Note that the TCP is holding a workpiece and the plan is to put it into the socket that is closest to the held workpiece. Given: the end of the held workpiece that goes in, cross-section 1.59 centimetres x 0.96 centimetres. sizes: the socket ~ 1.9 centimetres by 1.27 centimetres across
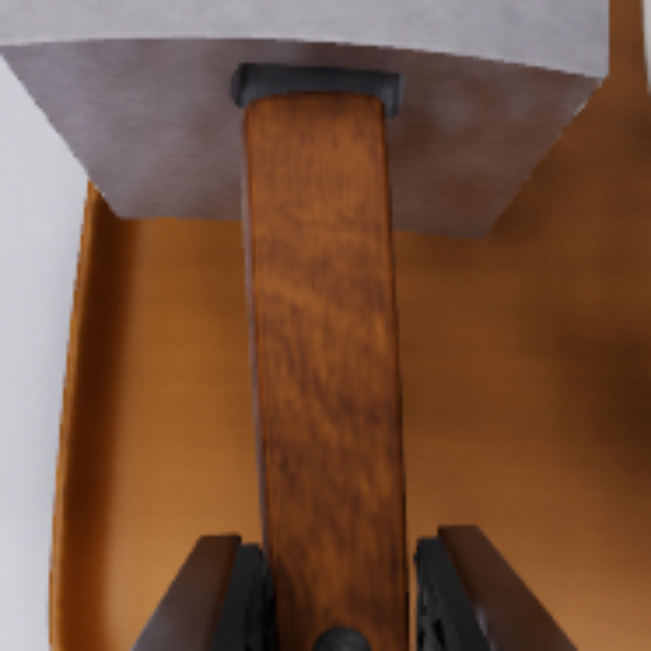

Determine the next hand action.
Tilt the workpiece's rear end 7° left and 7° away from the camera, pivoting on its leading end. Turn it 2° clockwise, as seen from its rear end. Move the workpiece 1.9 mm towards the camera. Then slide it straight in.
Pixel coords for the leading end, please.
(309, 108)
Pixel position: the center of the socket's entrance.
(315, 90)
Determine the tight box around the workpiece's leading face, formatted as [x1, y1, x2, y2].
[235, 84, 380, 133]
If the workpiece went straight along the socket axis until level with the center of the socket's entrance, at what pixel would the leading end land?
(310, 96)
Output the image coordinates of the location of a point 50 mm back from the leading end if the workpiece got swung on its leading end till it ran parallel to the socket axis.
(275, 546)
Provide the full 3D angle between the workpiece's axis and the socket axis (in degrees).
10°
